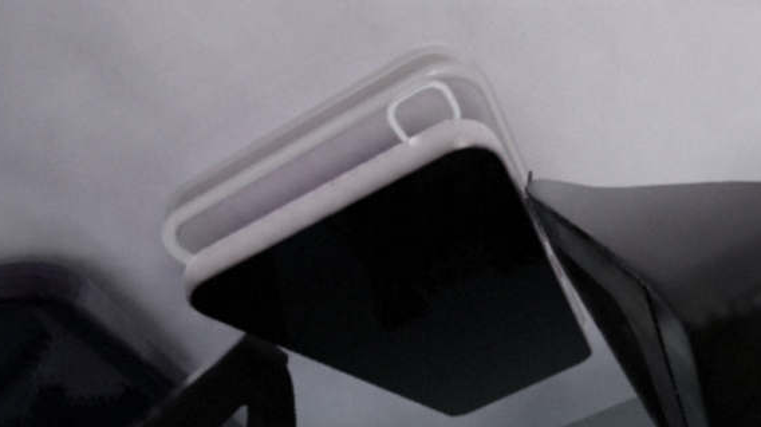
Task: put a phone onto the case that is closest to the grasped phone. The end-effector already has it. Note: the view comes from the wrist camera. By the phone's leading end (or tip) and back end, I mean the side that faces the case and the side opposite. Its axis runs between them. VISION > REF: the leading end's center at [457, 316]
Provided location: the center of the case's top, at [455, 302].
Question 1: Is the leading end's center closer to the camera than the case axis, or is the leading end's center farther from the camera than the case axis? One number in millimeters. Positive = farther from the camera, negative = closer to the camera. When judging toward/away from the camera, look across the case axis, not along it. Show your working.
Leading end at [457, 316], case at [455, 302]
Gap along the axis ≈ 3.0 mm
Pushed straight on, it lands at [454, 309]
Its miss has a component of 6.0 px farther from the camera
Scale that way ≈ 1.53 px/mm
Offset = 6.0 / 1.53 = 3.9 mm
Answer: +3.9

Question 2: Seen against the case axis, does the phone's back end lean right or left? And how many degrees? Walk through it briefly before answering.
Leading end at [457, 316]
10 mm back along its center line: [466, 343]
If it were straight, that would be at [466, 343]
The difference has a component of 0.3 px left
At about 3.19 px/mm, that's 0.3 / 3.19 = 0.1 mm
Its back end leans asin(0.1 / 10) = 1° that way, so its leading end points right
Answer: 1 deg left

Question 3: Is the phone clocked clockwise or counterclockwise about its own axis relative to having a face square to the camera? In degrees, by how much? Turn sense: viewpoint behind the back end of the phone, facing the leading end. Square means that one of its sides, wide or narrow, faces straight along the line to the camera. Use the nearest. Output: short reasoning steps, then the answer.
Across its leading end, its midline runs from [365, 360] to [554, 270]
Square to the camera, that would run from [353, 352] to [556, 282]
So it's rolled about 14° counterclockwise
Answer: 14 deg counterclockwise

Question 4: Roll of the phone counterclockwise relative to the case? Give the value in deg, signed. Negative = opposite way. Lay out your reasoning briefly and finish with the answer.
Across its leading end, its midline runs from [365, 360] to [554, 270]
Matched to the case, that would run from [365, 360] to [554, 269]
So it's rolled about 0°
Answer: 0

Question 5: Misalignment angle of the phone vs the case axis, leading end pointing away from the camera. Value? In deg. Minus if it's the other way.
-1

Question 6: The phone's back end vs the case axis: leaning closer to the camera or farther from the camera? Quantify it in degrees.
1 deg farther

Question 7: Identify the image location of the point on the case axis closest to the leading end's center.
[458, 310]

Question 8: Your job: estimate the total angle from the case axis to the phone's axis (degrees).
1
